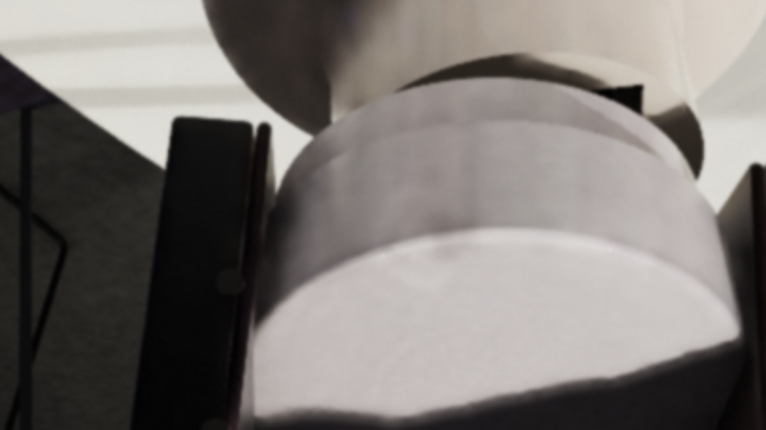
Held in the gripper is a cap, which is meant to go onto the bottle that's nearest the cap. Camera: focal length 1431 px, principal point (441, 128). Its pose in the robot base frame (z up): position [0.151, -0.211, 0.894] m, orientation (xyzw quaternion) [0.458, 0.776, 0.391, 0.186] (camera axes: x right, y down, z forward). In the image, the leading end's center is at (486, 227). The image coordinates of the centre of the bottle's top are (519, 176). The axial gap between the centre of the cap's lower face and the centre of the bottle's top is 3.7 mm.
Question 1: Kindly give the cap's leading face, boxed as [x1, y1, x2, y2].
[273, 77, 698, 348]
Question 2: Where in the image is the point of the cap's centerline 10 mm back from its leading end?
(490, 324)
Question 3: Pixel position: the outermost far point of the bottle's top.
(529, 276)
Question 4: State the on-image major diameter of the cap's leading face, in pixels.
426
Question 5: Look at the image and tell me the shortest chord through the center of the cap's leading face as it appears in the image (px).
269
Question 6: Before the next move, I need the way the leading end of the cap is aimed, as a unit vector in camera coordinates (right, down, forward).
[-0.01, -0.73, 0.68]
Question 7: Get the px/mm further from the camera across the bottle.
6.9
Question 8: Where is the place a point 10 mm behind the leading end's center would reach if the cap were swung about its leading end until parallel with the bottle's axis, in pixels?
(497, 328)
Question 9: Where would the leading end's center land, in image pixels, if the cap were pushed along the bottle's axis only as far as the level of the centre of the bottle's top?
(482, 193)
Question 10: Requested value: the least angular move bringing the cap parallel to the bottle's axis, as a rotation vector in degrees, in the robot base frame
[-5, 2, 0]
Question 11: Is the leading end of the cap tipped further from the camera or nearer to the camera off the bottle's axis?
Further
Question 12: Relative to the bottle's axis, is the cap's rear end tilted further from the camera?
No
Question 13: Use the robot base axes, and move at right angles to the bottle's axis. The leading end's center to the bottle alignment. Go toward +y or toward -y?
+y
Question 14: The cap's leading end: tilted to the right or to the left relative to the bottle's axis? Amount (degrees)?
3° right
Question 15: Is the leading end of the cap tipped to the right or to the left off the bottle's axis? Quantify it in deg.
3° right
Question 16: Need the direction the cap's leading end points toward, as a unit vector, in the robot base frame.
[0.03, 0.09, -1.00]
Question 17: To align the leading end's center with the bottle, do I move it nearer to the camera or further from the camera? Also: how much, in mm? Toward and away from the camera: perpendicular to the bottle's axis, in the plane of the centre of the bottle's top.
1.9 mm nearer
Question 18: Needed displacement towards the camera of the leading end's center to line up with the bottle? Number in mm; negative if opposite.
1.9
